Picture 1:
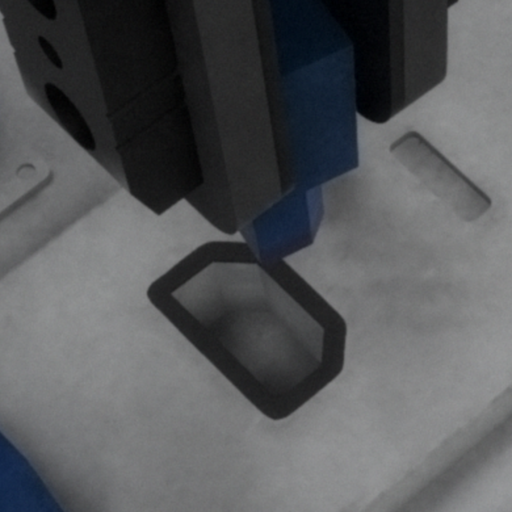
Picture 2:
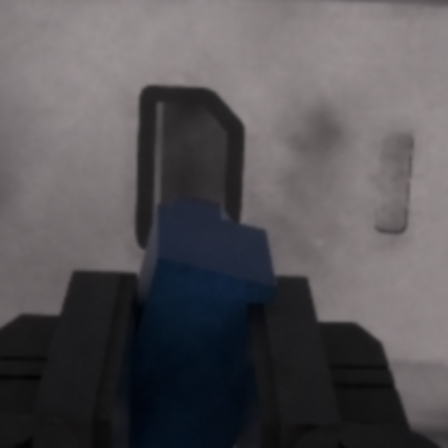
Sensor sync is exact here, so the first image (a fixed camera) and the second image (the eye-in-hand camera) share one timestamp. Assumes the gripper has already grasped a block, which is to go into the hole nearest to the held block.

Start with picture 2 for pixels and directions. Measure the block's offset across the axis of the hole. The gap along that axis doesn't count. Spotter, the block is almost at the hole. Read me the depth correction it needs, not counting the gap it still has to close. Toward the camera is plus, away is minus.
+3.1 mm
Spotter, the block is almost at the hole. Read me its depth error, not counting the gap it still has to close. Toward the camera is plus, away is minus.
-3.1 mm
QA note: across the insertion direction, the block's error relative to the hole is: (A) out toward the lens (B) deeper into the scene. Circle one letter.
B
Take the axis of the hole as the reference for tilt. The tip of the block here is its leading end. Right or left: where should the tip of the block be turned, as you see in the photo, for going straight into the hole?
right
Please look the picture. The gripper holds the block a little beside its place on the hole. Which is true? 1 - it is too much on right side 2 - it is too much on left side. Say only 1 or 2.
1
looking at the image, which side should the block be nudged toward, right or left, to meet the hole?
left
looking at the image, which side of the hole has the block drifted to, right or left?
right
